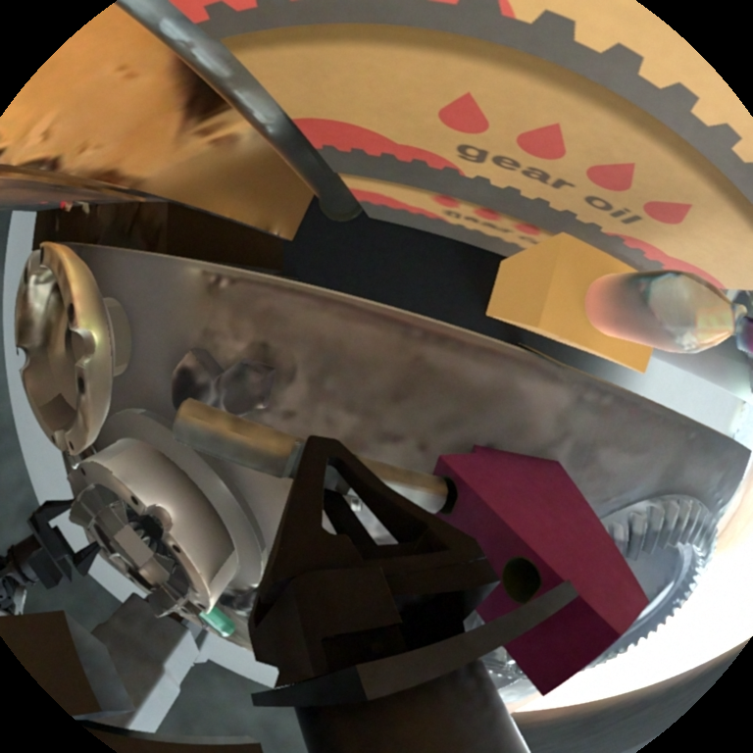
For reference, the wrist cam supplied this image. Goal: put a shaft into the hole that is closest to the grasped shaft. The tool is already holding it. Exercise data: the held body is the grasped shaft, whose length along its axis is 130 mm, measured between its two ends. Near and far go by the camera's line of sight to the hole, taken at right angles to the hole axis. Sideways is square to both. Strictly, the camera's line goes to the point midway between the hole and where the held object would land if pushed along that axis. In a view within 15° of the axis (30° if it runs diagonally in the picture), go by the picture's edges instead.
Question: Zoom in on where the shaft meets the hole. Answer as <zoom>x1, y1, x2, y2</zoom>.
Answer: <zoom>300, 410, 510, 620</zoom>
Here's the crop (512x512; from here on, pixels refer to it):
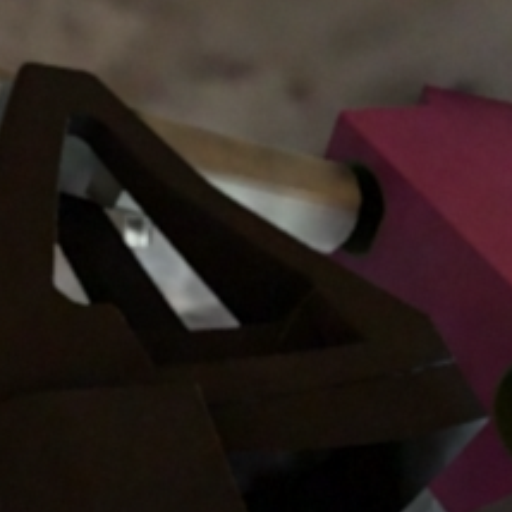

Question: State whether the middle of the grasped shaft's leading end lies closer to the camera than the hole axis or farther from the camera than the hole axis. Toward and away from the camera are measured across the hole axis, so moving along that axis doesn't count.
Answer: Farther

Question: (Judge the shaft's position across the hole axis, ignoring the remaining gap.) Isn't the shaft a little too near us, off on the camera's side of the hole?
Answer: No

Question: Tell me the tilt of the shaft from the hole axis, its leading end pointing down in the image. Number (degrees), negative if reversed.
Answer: 15

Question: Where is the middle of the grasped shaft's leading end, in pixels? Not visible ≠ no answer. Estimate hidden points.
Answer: (335,209)

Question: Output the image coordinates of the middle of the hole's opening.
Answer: (354,209)

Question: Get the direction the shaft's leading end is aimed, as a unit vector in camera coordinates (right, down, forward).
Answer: [0.89, 0.34, 0.30]

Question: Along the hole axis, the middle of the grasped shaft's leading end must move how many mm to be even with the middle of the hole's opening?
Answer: 3.6 mm

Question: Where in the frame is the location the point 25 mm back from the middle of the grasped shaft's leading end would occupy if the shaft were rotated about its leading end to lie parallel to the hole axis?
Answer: (232,219)

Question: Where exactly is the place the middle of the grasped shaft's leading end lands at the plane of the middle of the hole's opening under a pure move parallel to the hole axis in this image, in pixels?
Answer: (349,207)

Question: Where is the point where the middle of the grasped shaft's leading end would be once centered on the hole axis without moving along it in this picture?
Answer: (341,211)
